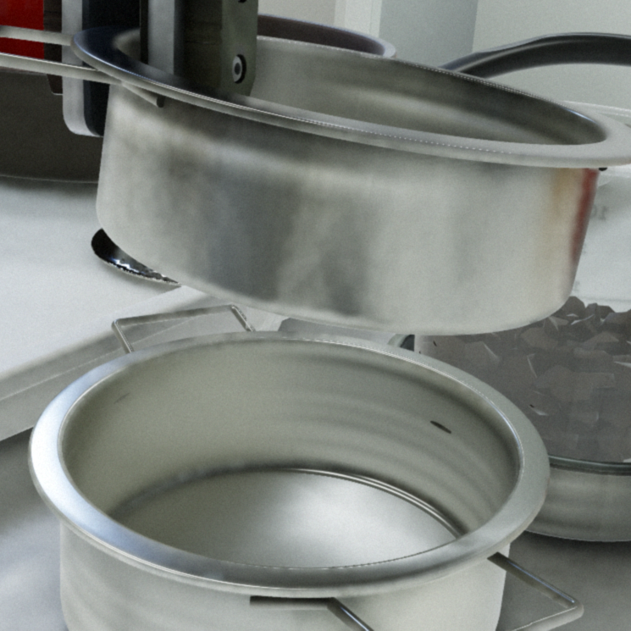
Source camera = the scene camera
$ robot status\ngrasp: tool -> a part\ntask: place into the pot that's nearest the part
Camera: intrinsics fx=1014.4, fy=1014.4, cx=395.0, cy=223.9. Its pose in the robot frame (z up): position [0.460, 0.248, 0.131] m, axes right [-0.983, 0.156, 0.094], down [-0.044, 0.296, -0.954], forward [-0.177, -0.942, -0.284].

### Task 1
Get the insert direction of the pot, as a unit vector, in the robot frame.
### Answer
[0.00, 0.00, -1.00]
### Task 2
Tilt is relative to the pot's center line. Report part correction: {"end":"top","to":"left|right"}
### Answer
{"end":"top","to":"left"}
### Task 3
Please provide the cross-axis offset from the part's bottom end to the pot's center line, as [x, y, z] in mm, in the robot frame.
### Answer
[4.5, -3.4, 0.0]
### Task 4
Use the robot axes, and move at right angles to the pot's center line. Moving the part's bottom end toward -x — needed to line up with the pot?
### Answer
No
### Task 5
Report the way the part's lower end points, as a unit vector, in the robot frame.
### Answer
[0.10, 0.01, -1.00]
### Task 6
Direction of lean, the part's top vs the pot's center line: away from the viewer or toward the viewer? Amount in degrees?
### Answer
Away, 1°
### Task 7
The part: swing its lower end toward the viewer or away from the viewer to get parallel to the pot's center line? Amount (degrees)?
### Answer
Away, 1°
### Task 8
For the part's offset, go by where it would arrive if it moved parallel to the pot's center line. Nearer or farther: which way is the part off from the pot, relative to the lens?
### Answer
Nearer
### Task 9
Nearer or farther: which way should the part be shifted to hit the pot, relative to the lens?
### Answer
Farther
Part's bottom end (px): [337, 245]
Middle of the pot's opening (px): [297, 428]
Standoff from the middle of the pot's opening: 38.9 mm
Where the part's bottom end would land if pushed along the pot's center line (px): [321, 437]
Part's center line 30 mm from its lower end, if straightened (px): [351, 80]
